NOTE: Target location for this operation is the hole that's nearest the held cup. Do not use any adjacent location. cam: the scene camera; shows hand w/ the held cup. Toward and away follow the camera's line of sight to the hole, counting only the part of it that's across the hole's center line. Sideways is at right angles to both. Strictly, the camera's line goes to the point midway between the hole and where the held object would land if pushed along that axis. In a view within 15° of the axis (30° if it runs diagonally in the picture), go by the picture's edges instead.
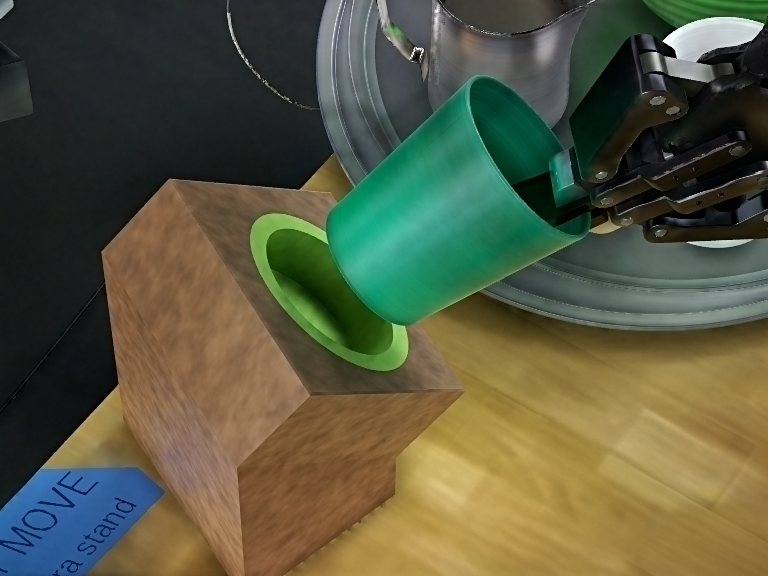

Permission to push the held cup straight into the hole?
Not yet. Tilt the held cup's tail end 9 degrees to the left, pivoting on its leading end. Move the held cup 0.0048 m to the left and 0.0030 m away from the viewer. Then guide it straight in.
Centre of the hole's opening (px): (330, 291)
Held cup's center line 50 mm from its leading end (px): (465, 201)
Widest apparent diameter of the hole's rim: 164 px
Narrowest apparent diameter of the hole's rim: 71 px
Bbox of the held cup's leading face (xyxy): [323, 209, 416, 327]
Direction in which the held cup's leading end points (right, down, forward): [-0.75, 0.52, 0.41]
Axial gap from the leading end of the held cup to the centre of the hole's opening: 0.0212 m
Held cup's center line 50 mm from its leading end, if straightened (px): (452, 185)
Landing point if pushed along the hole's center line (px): (336, 301)
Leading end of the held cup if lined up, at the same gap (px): (364, 257)
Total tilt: 9 degrees
